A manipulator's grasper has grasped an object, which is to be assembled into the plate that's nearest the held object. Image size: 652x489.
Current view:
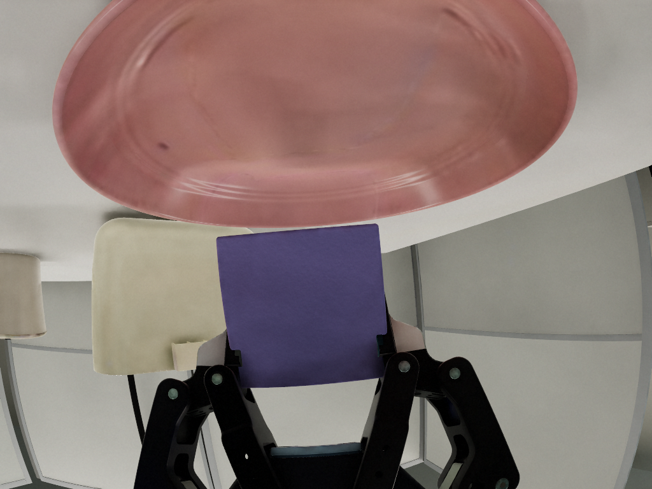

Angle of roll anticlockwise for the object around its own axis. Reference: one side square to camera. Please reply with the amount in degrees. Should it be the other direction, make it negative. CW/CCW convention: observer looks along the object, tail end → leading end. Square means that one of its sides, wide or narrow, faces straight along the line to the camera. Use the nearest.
3
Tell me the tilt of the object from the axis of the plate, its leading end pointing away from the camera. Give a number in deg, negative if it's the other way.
-9
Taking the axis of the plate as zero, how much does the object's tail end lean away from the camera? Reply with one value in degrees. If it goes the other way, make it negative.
9
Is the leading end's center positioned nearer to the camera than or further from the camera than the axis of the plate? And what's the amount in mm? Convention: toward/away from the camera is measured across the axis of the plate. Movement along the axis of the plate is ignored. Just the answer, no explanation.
Further, 18.0 mm
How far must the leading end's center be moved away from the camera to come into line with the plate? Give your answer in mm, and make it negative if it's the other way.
-18.0
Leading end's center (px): (300, 232)
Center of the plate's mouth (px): (320, 175)
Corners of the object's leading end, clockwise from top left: (214, 236), (379, 223), (358, 229), (249, 238)
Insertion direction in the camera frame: [-0.08, -0.99, 0.15]
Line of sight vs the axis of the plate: 69 deg
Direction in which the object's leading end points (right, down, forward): [-0.08, -1.00, -0.01]
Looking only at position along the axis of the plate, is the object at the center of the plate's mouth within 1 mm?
No
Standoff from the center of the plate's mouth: 19.6 mm
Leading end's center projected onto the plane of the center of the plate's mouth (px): (297, 191)
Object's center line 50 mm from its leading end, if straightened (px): (309, 343)
